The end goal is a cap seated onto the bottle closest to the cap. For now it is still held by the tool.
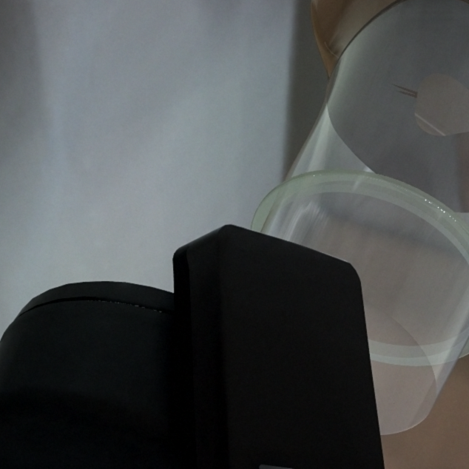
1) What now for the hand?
Swing the cap's back end 9° left, pivoting on its leading end. Shift the cap 16.7 mm right and 5.9 mm away from the camera. Then push it straight on.
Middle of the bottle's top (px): (323, 363)
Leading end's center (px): (163, 385)
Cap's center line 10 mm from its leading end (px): (135, 457)
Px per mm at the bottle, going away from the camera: 4.3
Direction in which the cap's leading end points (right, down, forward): [0.30, -0.70, 0.65]
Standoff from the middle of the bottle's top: 18.8 mm
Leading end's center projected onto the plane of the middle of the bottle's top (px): (227, 280)
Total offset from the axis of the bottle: 17.8 mm
